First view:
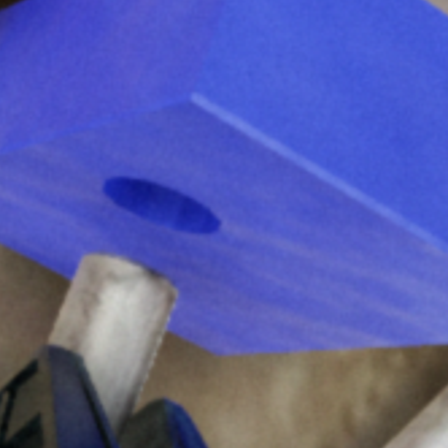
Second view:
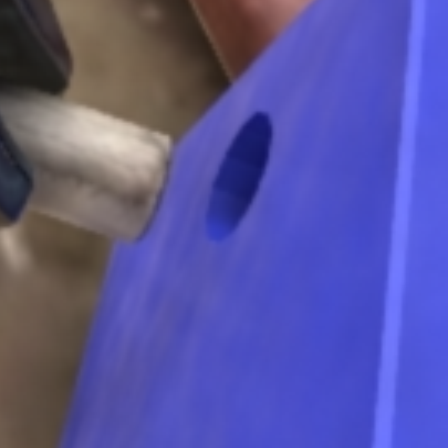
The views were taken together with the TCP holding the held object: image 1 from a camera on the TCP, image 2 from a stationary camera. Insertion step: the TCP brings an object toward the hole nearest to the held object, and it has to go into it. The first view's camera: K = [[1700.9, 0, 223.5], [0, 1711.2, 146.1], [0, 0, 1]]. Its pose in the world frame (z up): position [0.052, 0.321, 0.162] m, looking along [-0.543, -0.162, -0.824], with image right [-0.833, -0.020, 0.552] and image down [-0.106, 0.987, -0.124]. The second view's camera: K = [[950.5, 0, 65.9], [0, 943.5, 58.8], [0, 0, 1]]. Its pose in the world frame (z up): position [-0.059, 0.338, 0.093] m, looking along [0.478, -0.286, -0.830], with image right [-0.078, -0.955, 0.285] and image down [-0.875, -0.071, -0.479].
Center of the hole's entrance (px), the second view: x=237, y=176
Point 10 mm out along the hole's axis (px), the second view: x=128, y=132
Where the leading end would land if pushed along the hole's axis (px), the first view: x=151, y=219
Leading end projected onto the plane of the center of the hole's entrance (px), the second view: x=211, y=214
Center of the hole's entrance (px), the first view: x=161, y=206
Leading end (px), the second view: x=155, y=191
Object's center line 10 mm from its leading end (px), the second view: x=45, y=152
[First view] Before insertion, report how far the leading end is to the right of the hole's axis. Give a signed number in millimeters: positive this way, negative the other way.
0
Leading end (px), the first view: x=133, y=269
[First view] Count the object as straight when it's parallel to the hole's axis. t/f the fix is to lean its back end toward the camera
true
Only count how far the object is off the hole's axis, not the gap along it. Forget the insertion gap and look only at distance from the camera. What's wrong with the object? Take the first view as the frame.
Too far from the camera.
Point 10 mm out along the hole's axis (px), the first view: x=125, y=304
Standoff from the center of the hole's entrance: 5 mm
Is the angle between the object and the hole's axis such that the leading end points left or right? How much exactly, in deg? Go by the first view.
Right, 1°
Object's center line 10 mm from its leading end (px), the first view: x=94, y=367
